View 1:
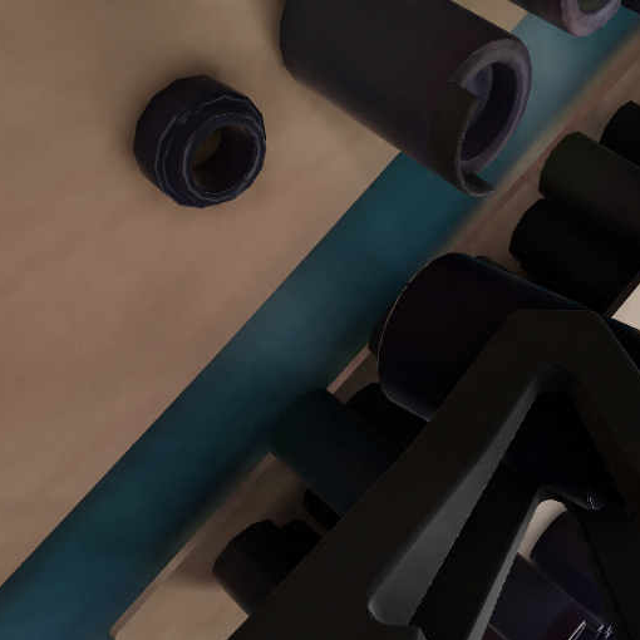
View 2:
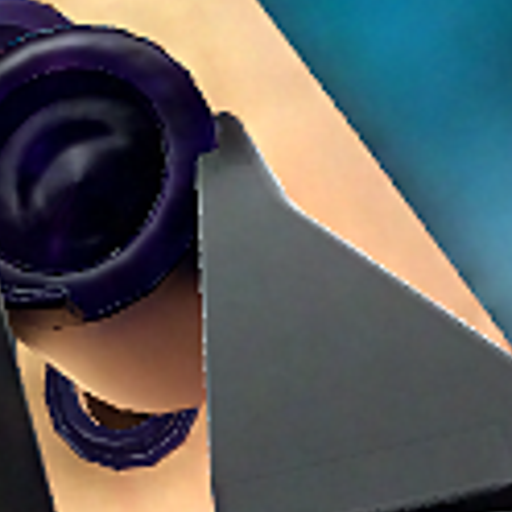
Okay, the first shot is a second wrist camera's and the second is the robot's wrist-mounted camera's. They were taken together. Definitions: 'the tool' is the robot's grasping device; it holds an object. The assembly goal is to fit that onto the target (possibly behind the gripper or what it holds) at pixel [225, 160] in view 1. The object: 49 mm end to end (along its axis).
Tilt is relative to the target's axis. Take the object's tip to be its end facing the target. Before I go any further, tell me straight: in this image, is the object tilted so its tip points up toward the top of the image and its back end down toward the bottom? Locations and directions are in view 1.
No
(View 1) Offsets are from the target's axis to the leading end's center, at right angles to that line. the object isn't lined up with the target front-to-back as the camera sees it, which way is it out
back, away from the camera
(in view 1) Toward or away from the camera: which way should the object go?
Toward the camera
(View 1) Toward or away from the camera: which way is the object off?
Away from the camera
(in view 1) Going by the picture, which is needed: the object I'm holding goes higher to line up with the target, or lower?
higher
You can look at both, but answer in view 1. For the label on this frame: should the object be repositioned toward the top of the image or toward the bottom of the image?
Top
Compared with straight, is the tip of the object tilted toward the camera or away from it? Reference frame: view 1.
The tip is tilted 3° away from the camera.
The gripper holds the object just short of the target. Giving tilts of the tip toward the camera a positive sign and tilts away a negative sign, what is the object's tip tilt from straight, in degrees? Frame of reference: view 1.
-3°
